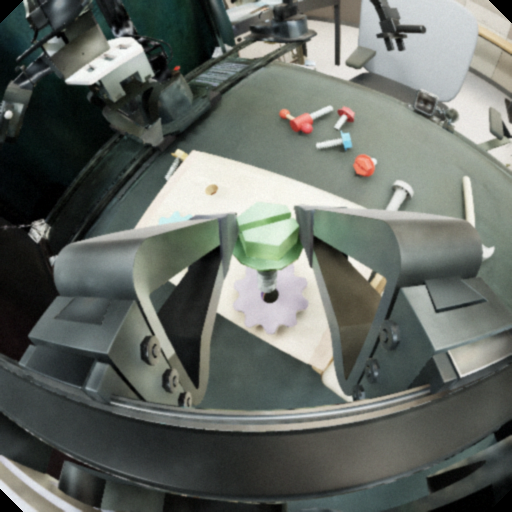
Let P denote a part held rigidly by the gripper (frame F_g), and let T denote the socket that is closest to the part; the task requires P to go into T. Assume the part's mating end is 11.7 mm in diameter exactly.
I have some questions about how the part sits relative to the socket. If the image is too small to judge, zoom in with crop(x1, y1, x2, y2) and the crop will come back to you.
crop(220, 250, 320, 350)
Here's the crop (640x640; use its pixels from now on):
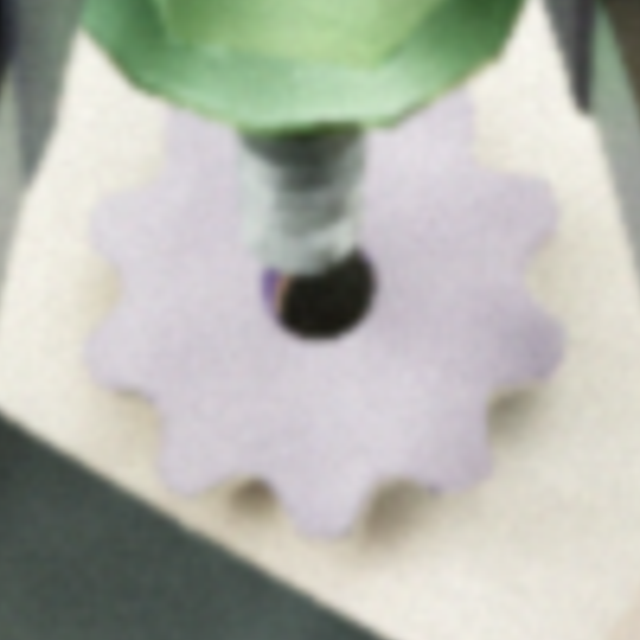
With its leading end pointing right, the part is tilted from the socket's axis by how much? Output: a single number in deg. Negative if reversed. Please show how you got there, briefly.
Leading end at (296, 229)
30 mm back along its center line: (295, 55)
If it were straight, that would be at (241, 146)
The difference has a component of 52.7 px right
At about 12.31 px/mm, that's 52.7 / 12.31 = 4.3 mm
Its rear end leans asin(4.3 / 30) = 8° that way, so its leading end points left
Answer: -8
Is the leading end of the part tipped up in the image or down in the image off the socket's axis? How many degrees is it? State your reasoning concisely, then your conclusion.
Leading end at (296, 229)
30 mm back along its center line: (295, 55)
If it were straight, that would be at (241, 146)
The difference has a component of 93.1 px up in the image
At about 11.86 px/mm, that's 93.1 / 11.86 = 7.8 mm
Its rear end leans asin(7.8 / 30) = 15° that way, so its leading end points down in the image
Answer: down, 15 degrees
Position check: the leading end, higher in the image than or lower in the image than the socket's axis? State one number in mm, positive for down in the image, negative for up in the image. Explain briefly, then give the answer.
Leading end at (296, 229), socket at (318, 284)
Gap along the axis ≈ 12.0 mm
Pushed straight in, it lands at (312, 254)
Its miss has a component of 30.6 px up in the image
Scale that way ≈ 9.29 px/mm
Offset = 30.6 / 9.29 = 3.3 mm
Answer: -3.3
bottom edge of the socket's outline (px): (319, 341)
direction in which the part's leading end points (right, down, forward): [0.04, 0.58, 0.82]
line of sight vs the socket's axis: 13 degrees
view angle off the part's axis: 28 degrees
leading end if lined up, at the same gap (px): (302, 262)
